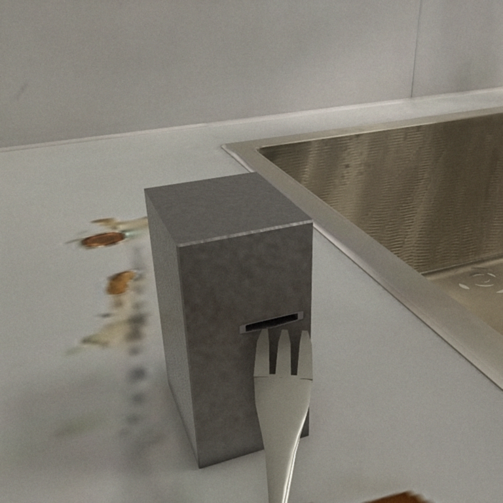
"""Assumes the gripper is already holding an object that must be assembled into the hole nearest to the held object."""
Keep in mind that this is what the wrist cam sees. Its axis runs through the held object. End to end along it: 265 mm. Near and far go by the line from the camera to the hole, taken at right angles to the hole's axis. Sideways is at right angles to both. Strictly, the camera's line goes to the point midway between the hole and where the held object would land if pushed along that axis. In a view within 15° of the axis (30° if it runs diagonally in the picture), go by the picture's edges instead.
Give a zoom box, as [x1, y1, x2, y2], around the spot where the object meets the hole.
[190, 243, 450, 503]
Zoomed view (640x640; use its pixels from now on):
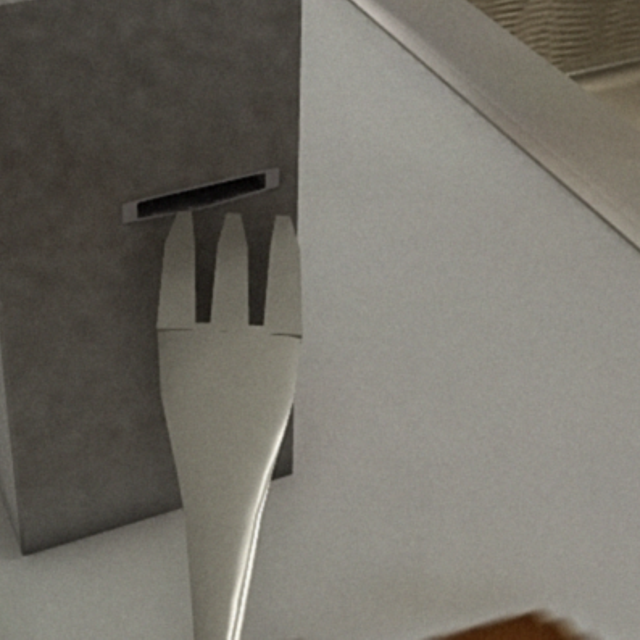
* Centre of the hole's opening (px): (202, 196)
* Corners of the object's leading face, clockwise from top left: (174, 210), (292, 215), (292, 224), (175, 219)
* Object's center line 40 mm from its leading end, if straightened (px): (404, 448)
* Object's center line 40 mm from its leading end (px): (221, 530)
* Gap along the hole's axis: 5 mm
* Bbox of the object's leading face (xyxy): [174, 210, 292, 224]
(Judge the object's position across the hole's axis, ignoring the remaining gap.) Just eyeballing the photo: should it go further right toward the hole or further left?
It should go further left.
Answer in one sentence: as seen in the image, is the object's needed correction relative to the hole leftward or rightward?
Its needed correction is leftward.
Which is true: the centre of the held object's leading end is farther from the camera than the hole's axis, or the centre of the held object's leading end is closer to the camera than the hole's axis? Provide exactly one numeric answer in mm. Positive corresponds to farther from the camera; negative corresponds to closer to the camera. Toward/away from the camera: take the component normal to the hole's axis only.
1
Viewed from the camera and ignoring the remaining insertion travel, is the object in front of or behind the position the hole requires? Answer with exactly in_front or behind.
behind
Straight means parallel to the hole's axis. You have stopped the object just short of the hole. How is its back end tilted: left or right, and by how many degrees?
Left, 27°
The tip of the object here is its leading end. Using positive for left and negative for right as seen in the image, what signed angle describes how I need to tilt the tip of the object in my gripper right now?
27°
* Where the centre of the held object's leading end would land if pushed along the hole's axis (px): (217, 195)
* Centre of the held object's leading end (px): (233, 217)
